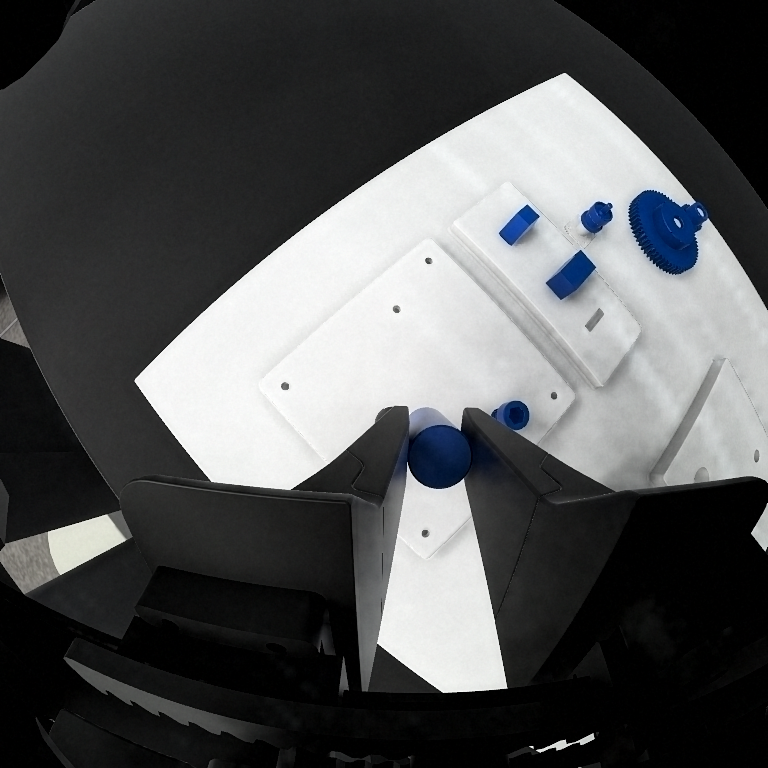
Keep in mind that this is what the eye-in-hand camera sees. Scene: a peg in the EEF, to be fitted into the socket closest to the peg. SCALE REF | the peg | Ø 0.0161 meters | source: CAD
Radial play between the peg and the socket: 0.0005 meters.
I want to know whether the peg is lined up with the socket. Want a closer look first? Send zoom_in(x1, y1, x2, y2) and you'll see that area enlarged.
zoom_in(350, 330, 510, 490)
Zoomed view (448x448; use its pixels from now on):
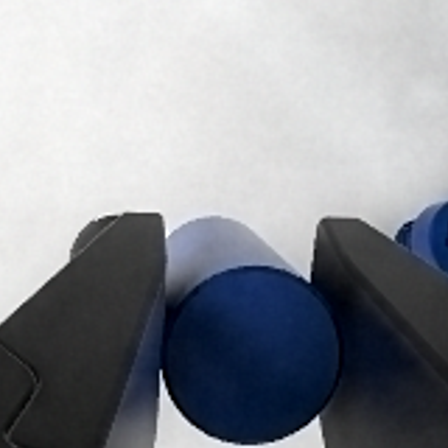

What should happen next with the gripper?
Swing the peg's back end 7° to the right and 9° toward the top of the picture, pivoting on its leading end. Shift the peg 7.7 mm to the left and 2.5 mm toward the top of the picture. Then push it straight in.

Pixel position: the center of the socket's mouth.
(124, 265)

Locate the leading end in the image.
(212, 277)

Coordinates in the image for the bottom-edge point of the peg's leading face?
(212, 338)

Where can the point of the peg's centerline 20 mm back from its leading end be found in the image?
(225, 302)

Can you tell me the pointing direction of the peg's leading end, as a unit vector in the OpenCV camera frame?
[0.03, -0.03, 1.00]

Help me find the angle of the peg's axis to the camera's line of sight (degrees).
9

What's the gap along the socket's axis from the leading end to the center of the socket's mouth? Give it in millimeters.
Can't tell exactly when looking along the axis: probably 28 to 46 mm. A side view would help.

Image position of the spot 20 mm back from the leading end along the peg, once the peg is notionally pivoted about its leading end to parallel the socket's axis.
(248, 273)

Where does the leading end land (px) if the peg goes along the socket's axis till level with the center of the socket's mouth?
(173, 281)
